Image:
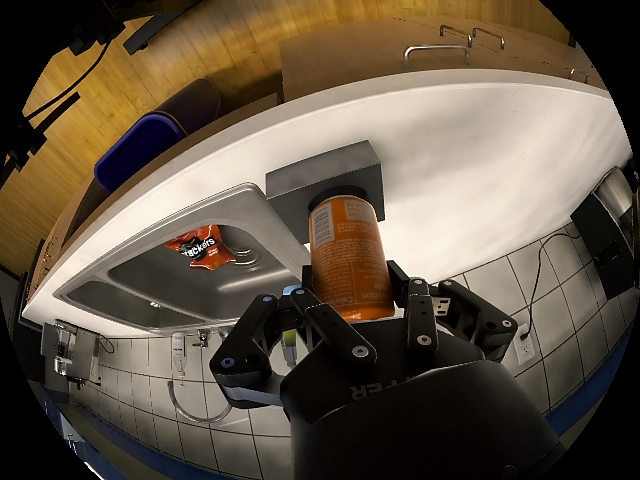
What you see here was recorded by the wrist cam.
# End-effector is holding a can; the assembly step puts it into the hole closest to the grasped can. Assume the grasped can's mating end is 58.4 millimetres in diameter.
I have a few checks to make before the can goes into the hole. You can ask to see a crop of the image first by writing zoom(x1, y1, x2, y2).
zoom(190, 140, 410, 360)
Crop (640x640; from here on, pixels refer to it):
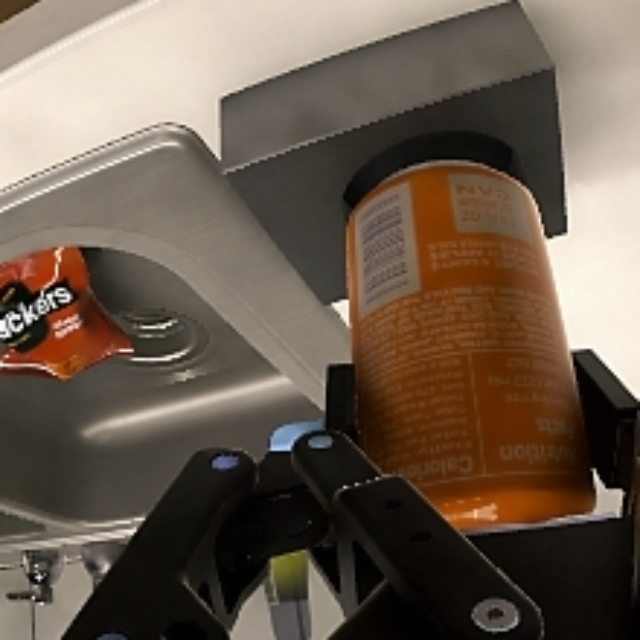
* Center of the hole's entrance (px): (435, 198)
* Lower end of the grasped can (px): (440, 211)
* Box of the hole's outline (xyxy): [341, 130, 524, 254]
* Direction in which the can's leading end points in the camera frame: [-0.06, -0.86, 0.51]
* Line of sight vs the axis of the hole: 52.2°
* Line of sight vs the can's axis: 53.1°
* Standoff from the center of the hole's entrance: 0.54 cm
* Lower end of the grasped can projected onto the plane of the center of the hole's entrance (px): (436, 197)
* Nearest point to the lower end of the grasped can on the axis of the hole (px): (438, 212)
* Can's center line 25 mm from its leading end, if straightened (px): (459, 278)
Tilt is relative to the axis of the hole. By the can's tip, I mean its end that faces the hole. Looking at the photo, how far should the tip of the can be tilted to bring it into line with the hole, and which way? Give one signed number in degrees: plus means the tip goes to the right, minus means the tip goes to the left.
-6.4°
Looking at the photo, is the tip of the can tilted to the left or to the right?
To the right.
